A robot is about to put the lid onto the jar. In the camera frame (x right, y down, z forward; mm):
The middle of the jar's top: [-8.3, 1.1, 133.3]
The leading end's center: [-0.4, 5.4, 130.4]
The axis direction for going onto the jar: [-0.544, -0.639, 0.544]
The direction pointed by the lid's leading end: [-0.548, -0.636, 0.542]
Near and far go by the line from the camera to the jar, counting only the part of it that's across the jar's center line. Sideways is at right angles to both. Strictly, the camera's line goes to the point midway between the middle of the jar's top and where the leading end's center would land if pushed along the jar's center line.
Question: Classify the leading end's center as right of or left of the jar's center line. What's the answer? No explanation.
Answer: Right
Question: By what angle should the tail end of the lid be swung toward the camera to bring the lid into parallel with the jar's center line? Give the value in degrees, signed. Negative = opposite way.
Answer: +0.1
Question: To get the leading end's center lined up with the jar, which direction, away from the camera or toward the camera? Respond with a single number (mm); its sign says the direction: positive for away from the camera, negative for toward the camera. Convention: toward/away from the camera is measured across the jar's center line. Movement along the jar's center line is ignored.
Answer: -2.0
